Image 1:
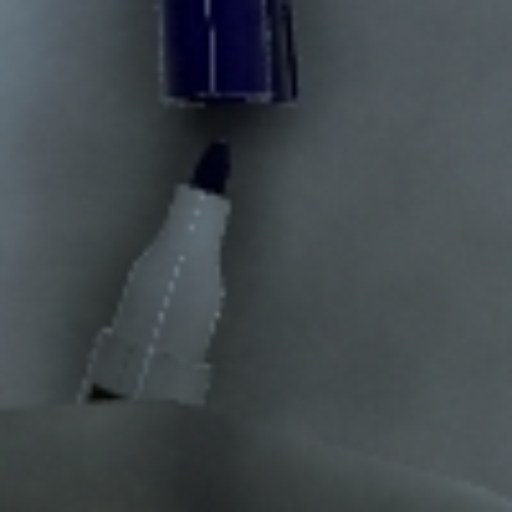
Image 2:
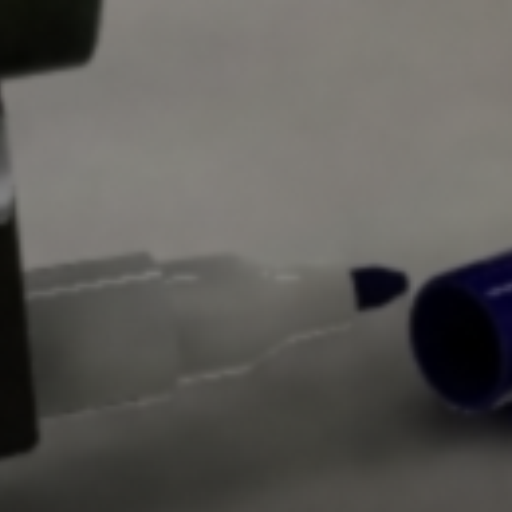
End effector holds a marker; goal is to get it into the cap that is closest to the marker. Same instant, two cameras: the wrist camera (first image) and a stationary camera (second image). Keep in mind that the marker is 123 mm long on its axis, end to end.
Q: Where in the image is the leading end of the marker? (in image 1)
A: (222,139)
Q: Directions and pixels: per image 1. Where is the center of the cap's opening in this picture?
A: (217,99)
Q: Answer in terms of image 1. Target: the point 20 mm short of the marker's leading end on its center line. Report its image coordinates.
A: (176,284)
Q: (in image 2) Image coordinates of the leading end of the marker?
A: (409,281)
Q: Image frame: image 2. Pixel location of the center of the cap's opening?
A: (457,344)
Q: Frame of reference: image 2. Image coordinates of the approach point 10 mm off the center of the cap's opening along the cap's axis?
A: (390,369)
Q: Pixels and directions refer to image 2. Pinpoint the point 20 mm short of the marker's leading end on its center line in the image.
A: (231,311)
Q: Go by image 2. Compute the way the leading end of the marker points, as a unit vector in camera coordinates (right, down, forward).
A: [0.94, -0.18, 0.28]
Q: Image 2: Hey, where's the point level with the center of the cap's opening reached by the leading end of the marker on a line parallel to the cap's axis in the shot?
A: (450,266)
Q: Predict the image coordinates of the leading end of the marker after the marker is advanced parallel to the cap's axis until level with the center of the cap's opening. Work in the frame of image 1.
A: (219,93)
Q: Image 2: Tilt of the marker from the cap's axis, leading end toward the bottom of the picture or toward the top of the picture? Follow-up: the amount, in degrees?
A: 9° down
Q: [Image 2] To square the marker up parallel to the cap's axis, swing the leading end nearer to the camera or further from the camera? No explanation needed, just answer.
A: Further
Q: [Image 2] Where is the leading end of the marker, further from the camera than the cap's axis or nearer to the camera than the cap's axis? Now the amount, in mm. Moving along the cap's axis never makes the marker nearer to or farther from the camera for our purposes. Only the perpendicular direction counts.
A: 3 mm nearer
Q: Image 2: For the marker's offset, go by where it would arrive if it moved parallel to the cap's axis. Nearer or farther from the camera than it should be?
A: nearer
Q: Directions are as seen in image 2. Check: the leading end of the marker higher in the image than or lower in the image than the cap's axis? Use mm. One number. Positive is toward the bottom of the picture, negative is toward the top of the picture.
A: -8
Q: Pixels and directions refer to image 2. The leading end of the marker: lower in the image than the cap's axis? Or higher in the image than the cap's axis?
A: Higher
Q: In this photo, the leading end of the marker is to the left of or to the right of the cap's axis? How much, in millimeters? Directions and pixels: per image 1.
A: 0 mm
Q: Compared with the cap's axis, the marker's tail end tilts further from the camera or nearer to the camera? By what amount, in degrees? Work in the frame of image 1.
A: 3° nearer
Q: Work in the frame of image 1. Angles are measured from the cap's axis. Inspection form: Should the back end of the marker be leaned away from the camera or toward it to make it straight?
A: The back end should be leaned 3° away from the camera.
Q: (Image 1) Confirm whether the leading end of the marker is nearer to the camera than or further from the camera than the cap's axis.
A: Nearer
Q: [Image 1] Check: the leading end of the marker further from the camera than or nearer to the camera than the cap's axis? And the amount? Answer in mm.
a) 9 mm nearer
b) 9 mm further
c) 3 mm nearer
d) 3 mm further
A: a
